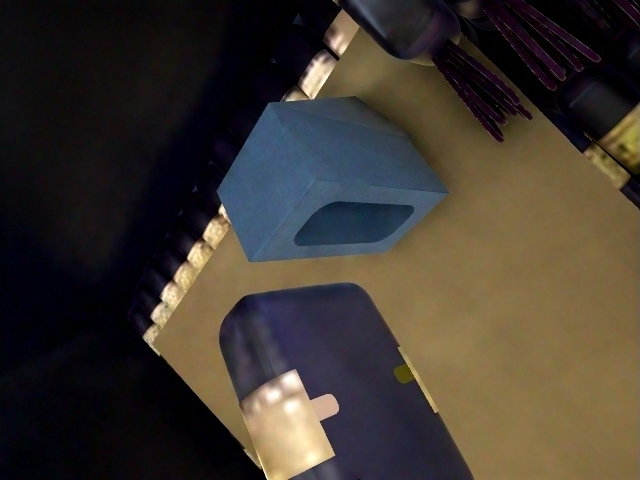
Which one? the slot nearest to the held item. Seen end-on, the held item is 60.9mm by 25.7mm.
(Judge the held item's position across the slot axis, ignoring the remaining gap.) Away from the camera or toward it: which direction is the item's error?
Toward the camera.
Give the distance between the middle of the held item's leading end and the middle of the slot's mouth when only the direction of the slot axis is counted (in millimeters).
20.4
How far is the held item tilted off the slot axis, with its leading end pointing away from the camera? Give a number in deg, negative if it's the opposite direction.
1
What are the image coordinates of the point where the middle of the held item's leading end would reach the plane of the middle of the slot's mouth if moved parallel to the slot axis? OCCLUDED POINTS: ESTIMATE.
[268, 250]
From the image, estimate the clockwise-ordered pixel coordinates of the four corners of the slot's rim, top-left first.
[323, 200], [421, 205], [383, 242], [285, 246]
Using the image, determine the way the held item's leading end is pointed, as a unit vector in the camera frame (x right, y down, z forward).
[-0.44, -0.79, 0.44]
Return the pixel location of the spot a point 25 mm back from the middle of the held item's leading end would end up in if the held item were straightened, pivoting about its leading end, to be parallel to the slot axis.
[322, 359]
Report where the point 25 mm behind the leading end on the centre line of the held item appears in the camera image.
[321, 359]
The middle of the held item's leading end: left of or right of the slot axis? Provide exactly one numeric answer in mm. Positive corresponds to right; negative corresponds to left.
-36.1
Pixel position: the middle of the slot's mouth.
[358, 224]
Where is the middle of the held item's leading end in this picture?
[291, 295]
